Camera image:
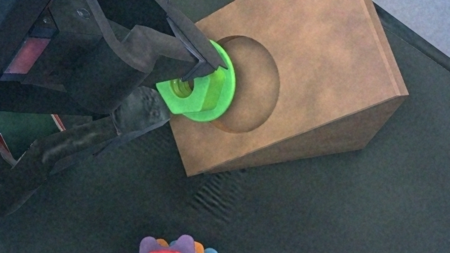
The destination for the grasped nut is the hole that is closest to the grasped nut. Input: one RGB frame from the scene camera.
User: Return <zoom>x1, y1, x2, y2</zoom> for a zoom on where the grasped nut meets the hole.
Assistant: <zoom>120, 0, 350, 230</zoom>
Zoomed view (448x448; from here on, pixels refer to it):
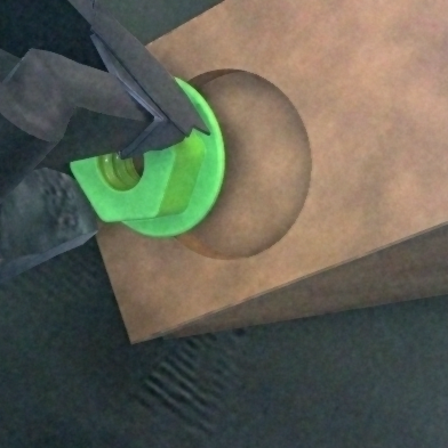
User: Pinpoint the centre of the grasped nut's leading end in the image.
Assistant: (158, 155)
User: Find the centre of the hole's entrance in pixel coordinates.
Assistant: (224, 165)
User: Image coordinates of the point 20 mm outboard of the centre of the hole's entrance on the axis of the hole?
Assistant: (172, 165)
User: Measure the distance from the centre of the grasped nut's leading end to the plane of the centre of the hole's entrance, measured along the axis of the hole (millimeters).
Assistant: 5.2 mm
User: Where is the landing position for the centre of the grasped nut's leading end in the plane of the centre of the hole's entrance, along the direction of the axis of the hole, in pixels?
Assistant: (171, 155)
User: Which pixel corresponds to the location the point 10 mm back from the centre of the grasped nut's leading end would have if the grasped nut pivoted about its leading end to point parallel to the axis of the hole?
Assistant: (131, 155)
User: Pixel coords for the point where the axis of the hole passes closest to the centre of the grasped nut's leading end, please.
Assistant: (211, 165)
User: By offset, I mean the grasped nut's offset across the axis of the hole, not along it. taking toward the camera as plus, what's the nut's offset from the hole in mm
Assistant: -13.0 mm
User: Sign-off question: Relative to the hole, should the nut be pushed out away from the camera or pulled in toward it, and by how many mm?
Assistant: In toward the camera, 13.0 mm
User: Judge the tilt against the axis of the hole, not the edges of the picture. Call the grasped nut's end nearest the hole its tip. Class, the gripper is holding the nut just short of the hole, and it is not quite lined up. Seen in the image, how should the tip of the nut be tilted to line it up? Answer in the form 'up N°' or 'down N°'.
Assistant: down 5°
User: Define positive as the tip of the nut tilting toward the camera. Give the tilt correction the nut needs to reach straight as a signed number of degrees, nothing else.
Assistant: -4
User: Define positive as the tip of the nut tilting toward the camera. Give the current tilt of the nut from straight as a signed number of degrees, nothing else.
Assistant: 4
